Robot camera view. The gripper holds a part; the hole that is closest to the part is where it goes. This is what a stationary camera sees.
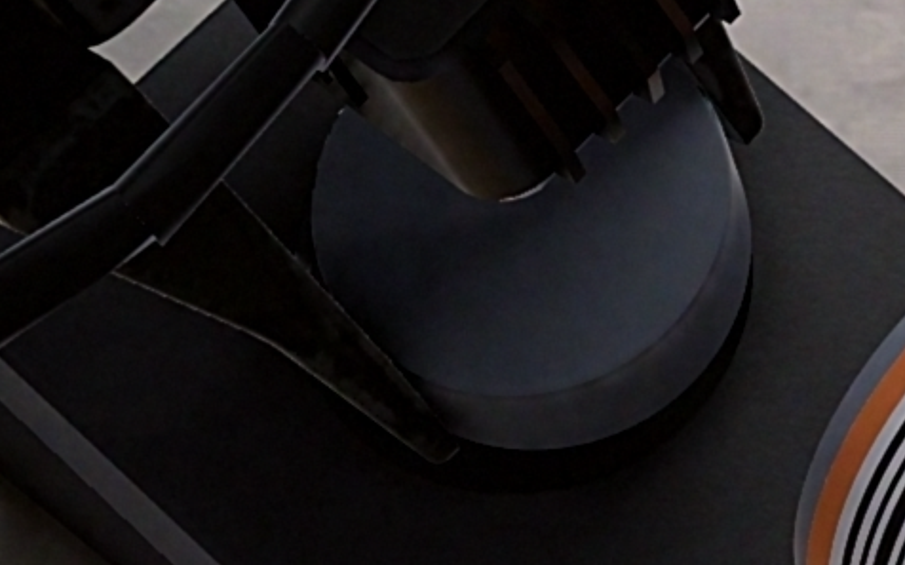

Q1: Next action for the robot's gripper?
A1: Swing the part's back end 4 deg right and 2 deg to the far side, pivoting on its leading end. Move the part 3.2 mm left. Then slide it straight in.
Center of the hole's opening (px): (521, 276)
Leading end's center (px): (543, 251)
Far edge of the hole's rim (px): (469, 73)
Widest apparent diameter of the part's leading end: 418 px
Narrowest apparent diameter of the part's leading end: 385 px
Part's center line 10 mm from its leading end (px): (530, 221)
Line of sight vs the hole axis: 24 deg
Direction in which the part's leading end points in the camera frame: [0.13, 0.33, 0.94]
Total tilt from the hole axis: 4 deg
